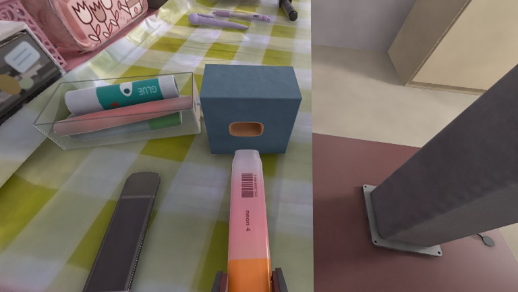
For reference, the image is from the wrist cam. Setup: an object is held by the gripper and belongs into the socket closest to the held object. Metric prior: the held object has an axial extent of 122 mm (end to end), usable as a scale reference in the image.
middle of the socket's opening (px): (246, 129)
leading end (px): (246, 153)
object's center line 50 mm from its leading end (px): (247, 206)
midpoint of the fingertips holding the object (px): (249, 287)
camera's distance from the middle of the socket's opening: 19.8 cm
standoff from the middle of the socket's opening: 28.7 mm
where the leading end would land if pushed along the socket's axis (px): (246, 129)
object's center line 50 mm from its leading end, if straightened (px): (248, 207)

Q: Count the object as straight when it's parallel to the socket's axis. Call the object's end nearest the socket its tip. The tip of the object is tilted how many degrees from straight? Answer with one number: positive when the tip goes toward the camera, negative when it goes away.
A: -4°

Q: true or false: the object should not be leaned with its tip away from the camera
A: true
